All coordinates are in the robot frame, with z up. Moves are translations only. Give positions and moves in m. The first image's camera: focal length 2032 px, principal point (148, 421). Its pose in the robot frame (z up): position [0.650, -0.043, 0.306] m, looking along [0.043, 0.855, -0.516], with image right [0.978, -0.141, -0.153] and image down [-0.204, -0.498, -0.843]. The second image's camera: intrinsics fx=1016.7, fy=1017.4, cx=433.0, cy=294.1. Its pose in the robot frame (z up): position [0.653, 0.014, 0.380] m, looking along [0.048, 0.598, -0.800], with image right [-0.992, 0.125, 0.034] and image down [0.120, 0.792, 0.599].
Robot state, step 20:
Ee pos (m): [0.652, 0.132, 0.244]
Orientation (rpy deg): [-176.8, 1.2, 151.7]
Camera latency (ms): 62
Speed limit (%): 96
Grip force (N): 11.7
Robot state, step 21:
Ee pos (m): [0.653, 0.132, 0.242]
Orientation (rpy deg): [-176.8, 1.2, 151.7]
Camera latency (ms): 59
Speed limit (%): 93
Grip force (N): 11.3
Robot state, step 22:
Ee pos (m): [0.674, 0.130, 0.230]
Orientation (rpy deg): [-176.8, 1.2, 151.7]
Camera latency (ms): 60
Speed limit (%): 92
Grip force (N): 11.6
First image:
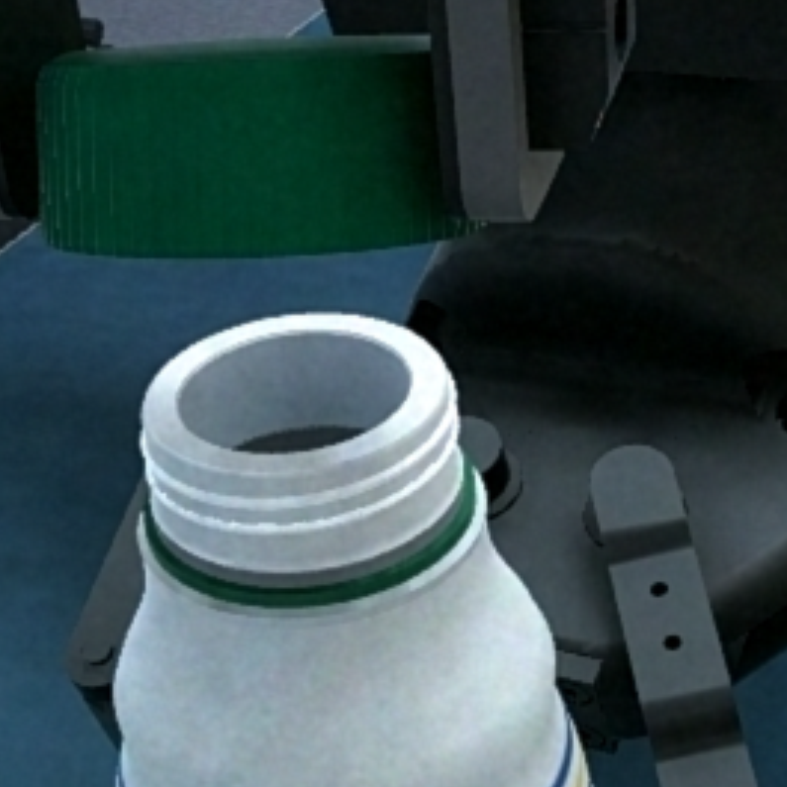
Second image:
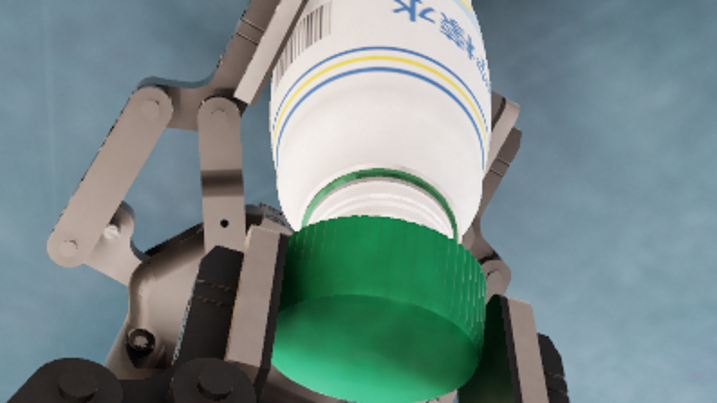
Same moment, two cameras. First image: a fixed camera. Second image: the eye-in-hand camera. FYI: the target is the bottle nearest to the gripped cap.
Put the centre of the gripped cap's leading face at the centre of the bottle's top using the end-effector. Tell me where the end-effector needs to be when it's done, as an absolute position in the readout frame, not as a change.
[0.677, 0.149, 0.201]

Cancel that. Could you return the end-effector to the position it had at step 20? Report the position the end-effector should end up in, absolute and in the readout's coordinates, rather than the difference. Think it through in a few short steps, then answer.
Now at [0.674, 0.130, 0.230]
Move by [-0.022, 0.002, 0.014]
x: 0.674 - 0.022 = 0.652
y: 0.130 + 0.002 = 0.132
z: 0.230 + 0.014 = 0.244
Final answer: [0.652, 0.132, 0.244]

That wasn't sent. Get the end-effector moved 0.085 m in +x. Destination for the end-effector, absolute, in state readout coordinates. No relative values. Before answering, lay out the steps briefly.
Now at [0.674, 0.130, 0.230]
Move by [0.085, 0.000, 0.000]
x: 0.674 + 0.085 = 0.759
y: 0.130 + 0.000 = 0.130
z: 0.230 + 0.000 = 0.230
Final answer: [0.759, 0.130, 0.230]
